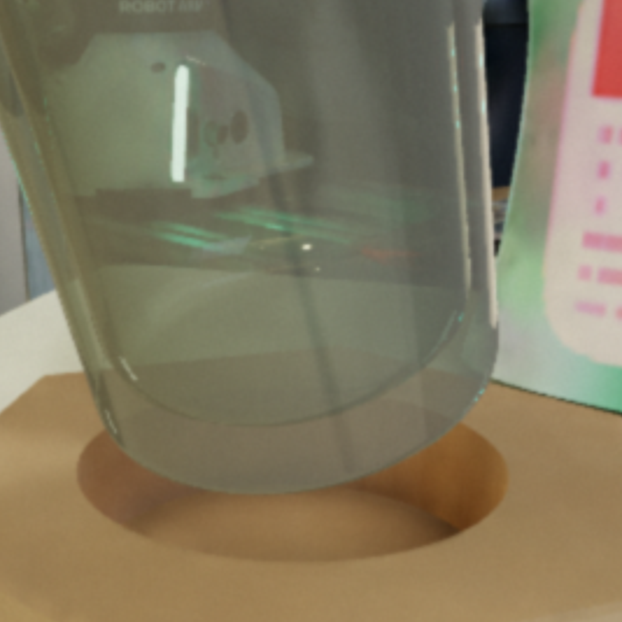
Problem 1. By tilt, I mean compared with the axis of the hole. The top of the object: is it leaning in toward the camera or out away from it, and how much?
In toward the camera, 17 degrees
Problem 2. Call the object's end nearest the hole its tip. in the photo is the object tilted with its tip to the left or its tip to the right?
right
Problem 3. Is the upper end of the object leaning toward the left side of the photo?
Yes
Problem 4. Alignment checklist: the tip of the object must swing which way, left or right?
left
